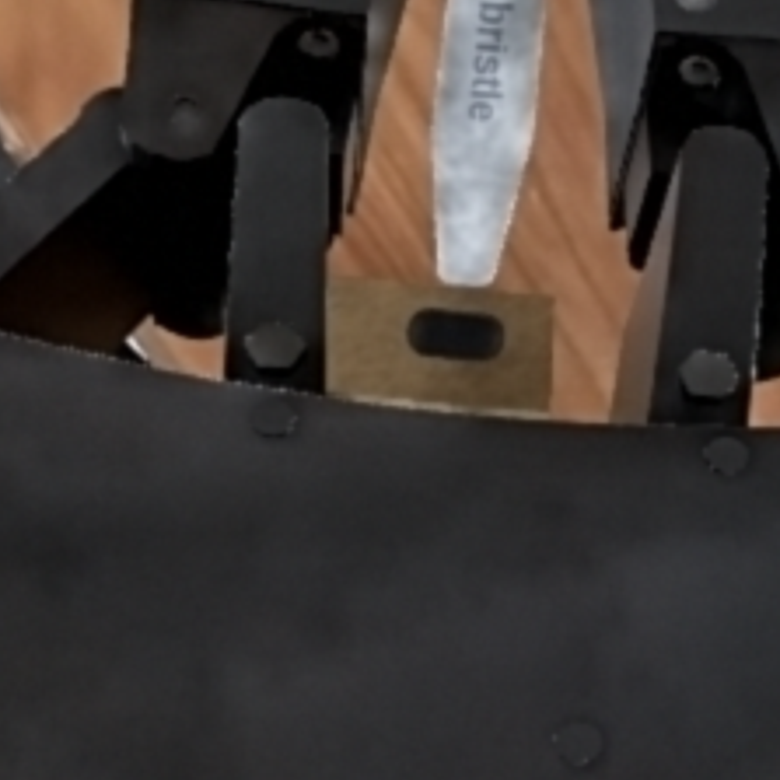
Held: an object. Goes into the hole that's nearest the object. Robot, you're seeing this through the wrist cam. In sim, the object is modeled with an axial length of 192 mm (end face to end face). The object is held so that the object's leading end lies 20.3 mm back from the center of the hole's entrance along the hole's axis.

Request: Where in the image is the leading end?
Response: [465, 273]

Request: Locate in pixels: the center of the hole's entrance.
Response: [455, 334]

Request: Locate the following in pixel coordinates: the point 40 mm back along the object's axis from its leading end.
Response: [488, 77]

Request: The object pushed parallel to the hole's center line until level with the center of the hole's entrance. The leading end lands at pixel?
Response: [458, 332]

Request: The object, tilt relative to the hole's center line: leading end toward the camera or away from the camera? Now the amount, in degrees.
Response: Toward, 15°

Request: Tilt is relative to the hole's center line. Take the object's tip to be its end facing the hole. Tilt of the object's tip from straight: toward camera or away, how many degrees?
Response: Toward, 15°
